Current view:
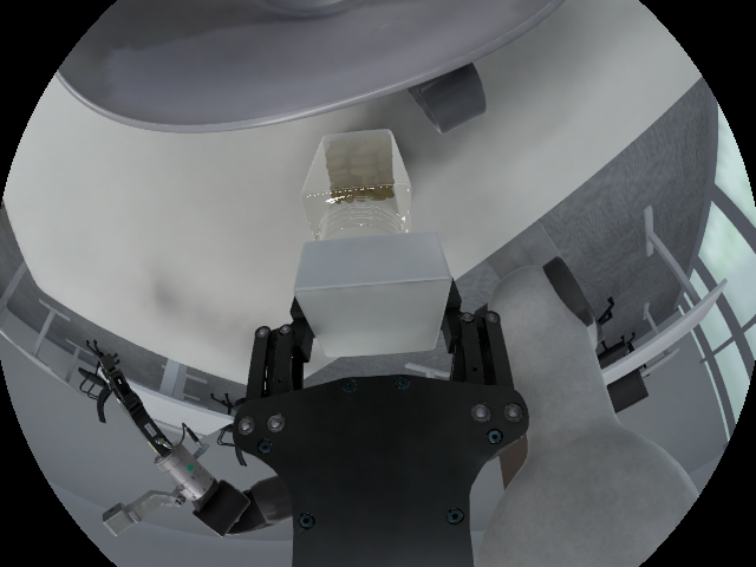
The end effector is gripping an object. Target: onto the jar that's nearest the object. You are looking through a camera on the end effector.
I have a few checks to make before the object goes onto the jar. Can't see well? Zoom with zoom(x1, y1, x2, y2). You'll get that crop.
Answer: zoom(250, 150, 470, 370)
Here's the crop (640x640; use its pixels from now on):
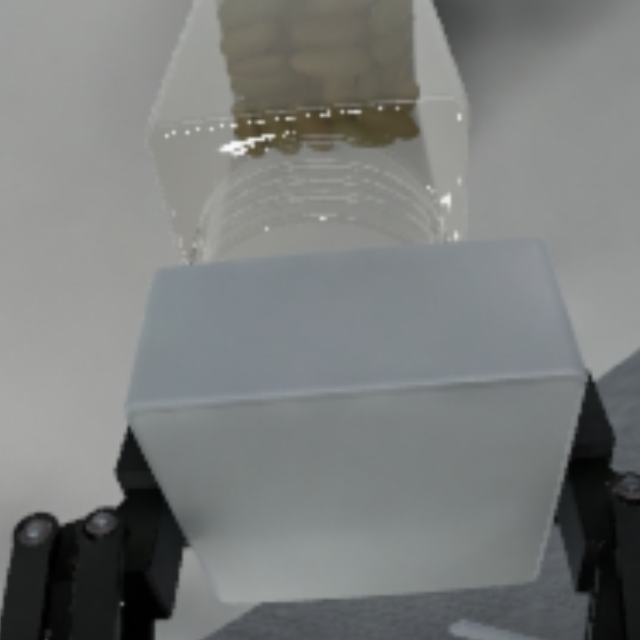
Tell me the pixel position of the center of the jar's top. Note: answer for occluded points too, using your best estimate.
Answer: (320, 323)
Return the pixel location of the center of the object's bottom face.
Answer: (360, 381)
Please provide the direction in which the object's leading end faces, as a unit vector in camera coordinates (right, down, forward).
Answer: [-0.05, -0.76, 0.65]
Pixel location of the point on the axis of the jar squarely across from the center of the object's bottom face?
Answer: (321, 363)
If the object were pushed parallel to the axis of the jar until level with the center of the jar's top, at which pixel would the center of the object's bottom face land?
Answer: (358, 342)
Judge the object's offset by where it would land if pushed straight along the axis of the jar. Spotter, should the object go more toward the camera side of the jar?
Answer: Yes
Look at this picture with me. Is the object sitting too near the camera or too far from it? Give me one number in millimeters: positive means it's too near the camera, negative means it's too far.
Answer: -4.9 mm
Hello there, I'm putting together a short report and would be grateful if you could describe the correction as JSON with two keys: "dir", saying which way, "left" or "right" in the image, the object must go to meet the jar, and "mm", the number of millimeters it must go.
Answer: {"dir": "left", "mm": 6.4}
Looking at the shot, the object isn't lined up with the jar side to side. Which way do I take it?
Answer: Left
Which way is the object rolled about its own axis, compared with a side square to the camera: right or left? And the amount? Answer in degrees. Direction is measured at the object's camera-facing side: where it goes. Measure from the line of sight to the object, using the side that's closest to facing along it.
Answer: Left, 2°
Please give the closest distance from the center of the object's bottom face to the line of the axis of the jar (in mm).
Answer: 8.0 mm
